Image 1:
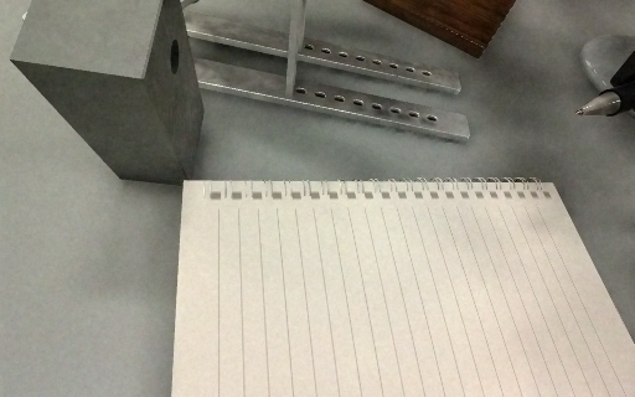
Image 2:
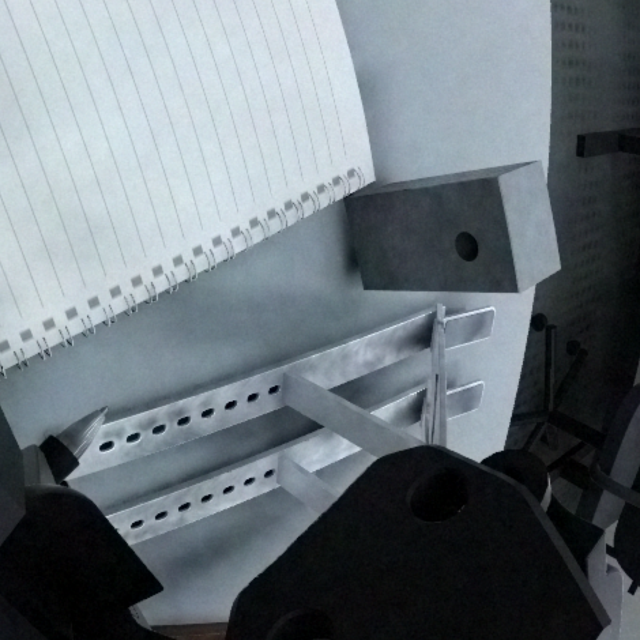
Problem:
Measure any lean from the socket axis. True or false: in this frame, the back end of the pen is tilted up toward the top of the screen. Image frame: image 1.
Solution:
True
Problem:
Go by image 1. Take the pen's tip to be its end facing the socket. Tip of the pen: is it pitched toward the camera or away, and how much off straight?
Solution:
Toward, 10°
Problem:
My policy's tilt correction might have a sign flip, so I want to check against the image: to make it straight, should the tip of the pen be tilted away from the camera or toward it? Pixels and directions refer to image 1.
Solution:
The tip should be tilted away from the camera.
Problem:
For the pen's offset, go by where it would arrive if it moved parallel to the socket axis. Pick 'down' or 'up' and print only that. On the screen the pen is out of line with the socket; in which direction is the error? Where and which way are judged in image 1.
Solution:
up
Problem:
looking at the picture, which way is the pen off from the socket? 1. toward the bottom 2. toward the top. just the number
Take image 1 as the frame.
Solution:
2
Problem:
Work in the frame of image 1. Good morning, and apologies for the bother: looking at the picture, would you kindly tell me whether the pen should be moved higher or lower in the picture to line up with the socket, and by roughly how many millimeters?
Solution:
Lower, by 2.3 mm
